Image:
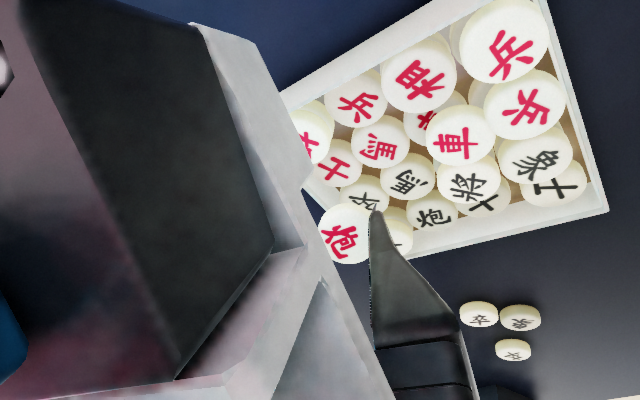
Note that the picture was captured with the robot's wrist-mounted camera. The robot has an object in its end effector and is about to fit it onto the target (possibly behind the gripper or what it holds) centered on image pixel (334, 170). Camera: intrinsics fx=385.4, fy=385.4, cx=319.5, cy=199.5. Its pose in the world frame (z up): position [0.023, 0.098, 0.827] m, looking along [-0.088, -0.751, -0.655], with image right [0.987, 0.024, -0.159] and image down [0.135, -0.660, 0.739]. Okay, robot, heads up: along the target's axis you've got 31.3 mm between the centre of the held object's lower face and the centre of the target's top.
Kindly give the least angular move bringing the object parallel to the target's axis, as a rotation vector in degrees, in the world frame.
[27, 2, 0]

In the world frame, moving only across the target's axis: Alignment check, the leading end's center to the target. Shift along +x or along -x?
-x

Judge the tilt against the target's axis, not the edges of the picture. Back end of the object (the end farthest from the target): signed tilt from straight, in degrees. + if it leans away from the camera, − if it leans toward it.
-27°

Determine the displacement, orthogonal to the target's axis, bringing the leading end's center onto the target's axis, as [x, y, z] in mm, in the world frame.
[-11.0, 5.0, 0.0]

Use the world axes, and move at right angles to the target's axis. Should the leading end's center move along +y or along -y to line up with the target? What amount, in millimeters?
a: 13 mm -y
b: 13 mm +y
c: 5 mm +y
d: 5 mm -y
c

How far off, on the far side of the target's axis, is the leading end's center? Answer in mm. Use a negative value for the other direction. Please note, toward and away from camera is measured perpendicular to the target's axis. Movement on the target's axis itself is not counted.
4

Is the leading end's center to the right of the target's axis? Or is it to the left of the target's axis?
right

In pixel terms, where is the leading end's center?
(348,229)

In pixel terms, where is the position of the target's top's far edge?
(332,187)

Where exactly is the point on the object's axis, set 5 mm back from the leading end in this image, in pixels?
(347,234)

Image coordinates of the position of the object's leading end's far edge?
(343,254)

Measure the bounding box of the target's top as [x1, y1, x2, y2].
[308, 150, 360, 188]

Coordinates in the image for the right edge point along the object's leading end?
(378,235)

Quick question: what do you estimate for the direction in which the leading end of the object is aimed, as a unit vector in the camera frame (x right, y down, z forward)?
[0.17, -0.35, 0.92]

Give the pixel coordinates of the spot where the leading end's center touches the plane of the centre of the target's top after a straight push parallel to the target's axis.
(355,180)

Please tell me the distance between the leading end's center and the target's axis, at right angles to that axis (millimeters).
12
